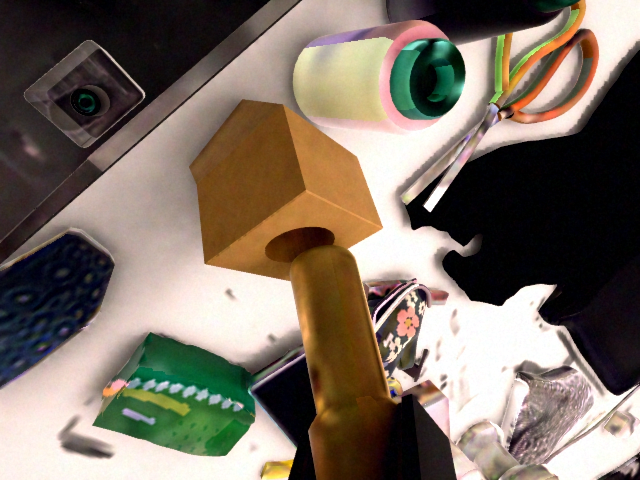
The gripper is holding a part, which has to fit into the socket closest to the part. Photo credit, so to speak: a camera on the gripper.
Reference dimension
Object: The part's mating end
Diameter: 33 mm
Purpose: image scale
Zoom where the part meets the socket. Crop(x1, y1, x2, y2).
crop(140, 140, 480, 480)
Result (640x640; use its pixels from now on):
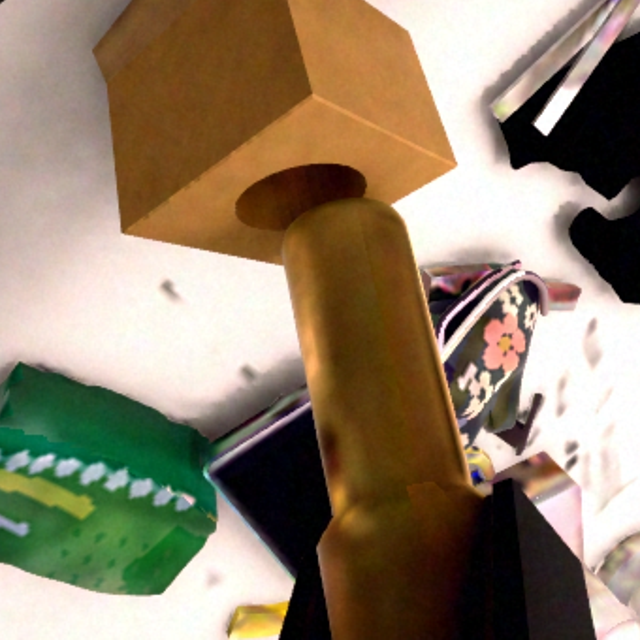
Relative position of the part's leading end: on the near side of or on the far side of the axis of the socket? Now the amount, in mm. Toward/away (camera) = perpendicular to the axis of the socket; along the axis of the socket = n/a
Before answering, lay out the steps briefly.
Leading end at [343, 234], socket at [301, 199]
Gap along the axis ≈ 9.0 mm
Pushed straight in, it lands at [335, 204]
Its miss has a component of 13.3 px to the far side
Scale that way ≈ 1.7 px/mm
Offset = 13.3 / 1.7 = 7.8 mm
Answer: Far side, 7.8 mm
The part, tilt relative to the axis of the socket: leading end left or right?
Right
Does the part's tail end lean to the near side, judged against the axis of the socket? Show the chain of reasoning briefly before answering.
If it were straight, the part would be seen about 67° from end-on
It's seen about 56° from end-on
Its tail end leans 67 - 56 = 11° to the near side, so its leading end points to the far side
Answer: Yes
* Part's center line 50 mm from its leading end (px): [383, 423]
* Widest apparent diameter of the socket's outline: 135 px
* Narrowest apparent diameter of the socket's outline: 61 px
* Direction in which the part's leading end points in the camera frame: [-0.17, -0.78, 0.61]
